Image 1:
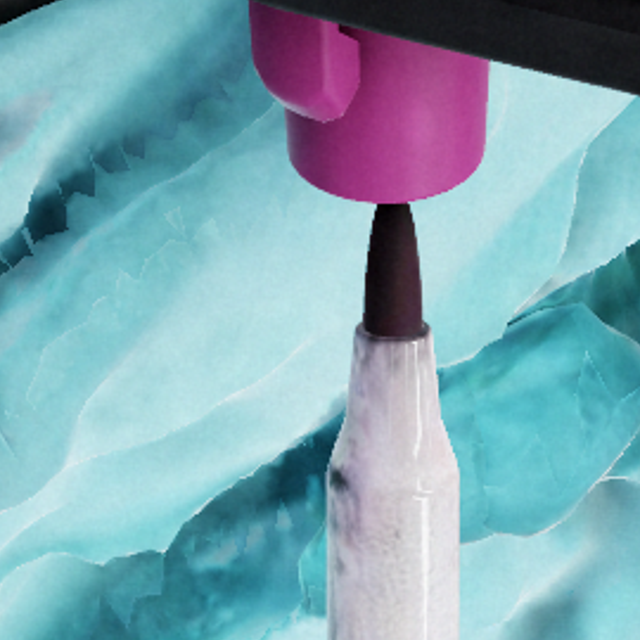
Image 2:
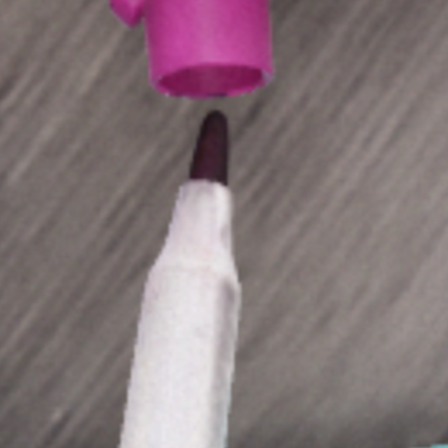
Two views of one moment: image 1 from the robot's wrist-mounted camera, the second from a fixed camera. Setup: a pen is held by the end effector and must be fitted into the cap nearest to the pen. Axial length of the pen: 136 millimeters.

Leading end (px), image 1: [393, 196]
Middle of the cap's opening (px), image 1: [386, 151]
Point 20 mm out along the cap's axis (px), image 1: [387, 444]
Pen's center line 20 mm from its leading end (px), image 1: [392, 527]
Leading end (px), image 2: [217, 111]
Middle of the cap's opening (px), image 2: [211, 81]
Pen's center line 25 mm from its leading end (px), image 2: [180, 385]
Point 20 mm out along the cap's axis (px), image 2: [230, 310]
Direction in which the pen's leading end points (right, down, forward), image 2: [0.11, -0.96, 0.25]
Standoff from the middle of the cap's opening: 3 mm
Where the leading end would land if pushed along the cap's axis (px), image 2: [214, 80]
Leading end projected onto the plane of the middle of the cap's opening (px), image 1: [393, 151]
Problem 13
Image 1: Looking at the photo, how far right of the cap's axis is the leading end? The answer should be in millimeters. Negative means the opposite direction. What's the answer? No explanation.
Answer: 0
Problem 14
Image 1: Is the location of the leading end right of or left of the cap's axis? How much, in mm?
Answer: 0 mm
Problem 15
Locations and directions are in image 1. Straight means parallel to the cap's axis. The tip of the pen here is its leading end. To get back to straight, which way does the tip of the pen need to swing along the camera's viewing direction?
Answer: Toward the camera
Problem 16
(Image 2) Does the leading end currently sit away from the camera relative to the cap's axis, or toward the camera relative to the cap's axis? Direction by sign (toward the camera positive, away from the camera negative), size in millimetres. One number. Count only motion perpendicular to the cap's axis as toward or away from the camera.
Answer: 0
